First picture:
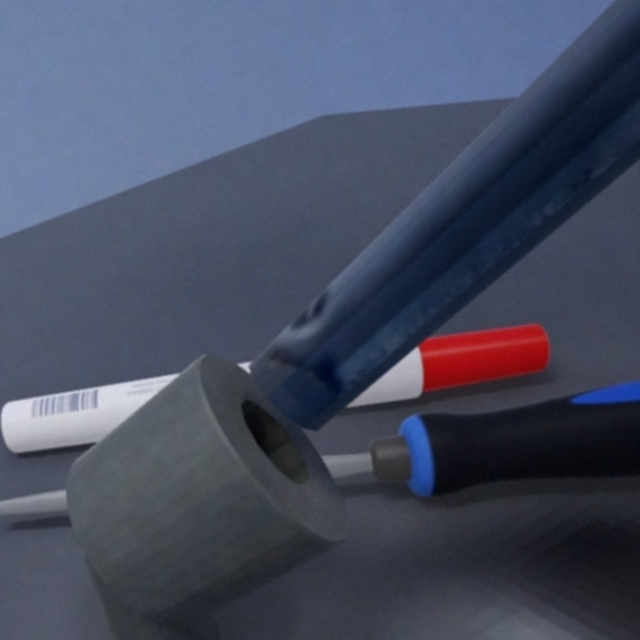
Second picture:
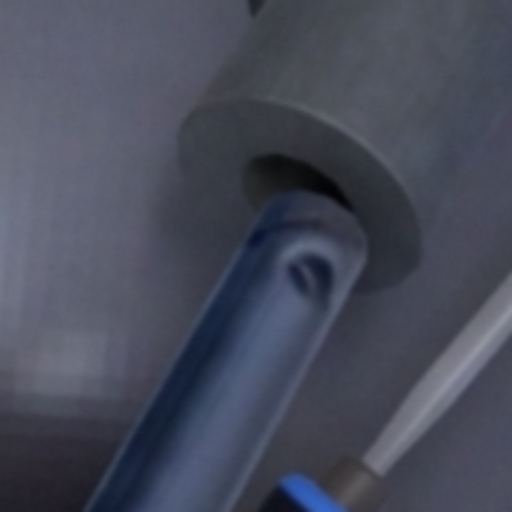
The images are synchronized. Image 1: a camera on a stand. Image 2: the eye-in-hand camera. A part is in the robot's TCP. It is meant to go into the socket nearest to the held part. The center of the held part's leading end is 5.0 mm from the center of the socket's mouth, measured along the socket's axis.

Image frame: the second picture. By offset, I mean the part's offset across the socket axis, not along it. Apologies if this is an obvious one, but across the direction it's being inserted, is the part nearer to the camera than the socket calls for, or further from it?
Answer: nearer

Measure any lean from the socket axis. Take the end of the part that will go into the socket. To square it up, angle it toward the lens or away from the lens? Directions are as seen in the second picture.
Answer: Toward the lens

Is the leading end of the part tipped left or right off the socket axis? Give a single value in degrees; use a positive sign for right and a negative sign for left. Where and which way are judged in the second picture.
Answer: -1.8

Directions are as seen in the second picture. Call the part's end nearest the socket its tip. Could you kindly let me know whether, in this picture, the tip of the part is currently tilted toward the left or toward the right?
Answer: The tip is tilted toward the left.

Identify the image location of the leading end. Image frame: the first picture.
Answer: [284, 395]

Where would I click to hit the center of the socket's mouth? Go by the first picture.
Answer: [276, 442]

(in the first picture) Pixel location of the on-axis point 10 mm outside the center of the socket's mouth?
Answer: [334, 402]

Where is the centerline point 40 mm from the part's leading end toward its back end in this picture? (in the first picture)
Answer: [545, 156]

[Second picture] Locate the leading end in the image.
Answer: [313, 234]

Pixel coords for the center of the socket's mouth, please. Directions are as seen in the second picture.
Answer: [296, 200]

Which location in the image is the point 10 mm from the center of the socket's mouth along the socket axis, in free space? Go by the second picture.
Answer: [260, 257]

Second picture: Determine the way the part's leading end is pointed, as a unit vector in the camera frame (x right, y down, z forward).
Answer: [0.44, -0.72, 0.54]

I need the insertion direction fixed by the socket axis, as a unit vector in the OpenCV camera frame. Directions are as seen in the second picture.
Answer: [0.49, -0.76, 0.43]

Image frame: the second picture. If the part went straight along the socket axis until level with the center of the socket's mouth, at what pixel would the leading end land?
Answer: [331, 205]

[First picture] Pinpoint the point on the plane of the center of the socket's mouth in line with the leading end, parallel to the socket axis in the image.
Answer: [257, 415]

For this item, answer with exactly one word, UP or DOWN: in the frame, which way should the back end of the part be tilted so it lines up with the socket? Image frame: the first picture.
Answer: DOWN
